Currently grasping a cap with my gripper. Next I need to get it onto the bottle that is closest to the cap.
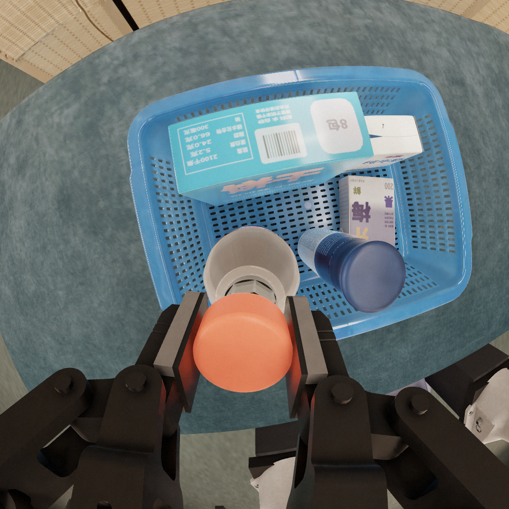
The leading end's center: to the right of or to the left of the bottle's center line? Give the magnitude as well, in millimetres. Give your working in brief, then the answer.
Leading end at (244, 330), bottle at (249, 317)
Gap along the axis ≈ 11.3 mm
Pushed straight on, it lands at (245, 317)
Its miss has a component of 4.0 px to the left
Scale that way ≈ 2.62 px/mm
Offset = 4.0 / 2.62 = 1.5 mm
Final answer: left, 1.5 mm
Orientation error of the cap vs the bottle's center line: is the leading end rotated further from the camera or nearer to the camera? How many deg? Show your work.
If it were straight, the cap would be seen about 25° from end-on
It's seen about 31° from end-on
Its back end leans 31 - 25 = 6° further from the camera, so its leading end points nearer to the camera
Final answer: nearer, 6 deg
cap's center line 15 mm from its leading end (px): (242, 356)
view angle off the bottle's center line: 22 deg
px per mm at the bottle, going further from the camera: 2.4
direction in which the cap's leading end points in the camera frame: [-0.01, -0.25, 0.97]
